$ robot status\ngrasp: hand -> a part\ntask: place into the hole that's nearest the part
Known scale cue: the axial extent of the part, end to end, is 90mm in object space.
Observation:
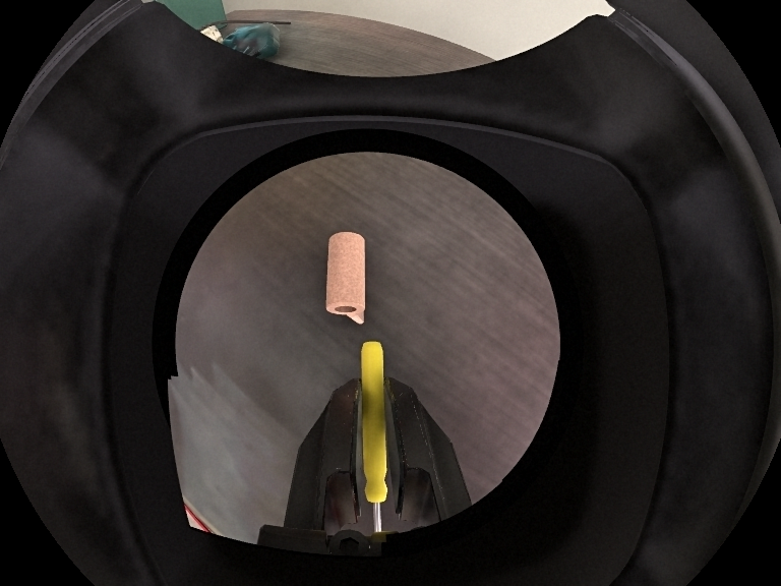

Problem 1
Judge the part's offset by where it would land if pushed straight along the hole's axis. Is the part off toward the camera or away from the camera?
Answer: toward the camera
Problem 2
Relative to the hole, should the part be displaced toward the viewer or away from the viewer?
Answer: Away from the viewer
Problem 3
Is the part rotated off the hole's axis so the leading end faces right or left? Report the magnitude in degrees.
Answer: Right, 0.8°
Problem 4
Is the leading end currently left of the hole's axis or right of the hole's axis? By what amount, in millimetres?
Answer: Right, 10.7 mm
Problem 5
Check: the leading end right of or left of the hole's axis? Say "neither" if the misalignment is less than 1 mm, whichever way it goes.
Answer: Right
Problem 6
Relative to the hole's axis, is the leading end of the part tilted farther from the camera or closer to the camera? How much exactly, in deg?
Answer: Farther, 4.7°
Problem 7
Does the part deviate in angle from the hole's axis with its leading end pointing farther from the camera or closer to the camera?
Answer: Farther
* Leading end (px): (372, 343)
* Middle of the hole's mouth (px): (345, 309)
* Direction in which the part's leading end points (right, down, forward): [-0.03, -0.91, 0.41]
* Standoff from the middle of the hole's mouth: 15.5 mm
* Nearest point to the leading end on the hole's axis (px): (345, 345)
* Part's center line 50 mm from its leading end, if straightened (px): (376, 468)
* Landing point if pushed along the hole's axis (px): (371, 306)
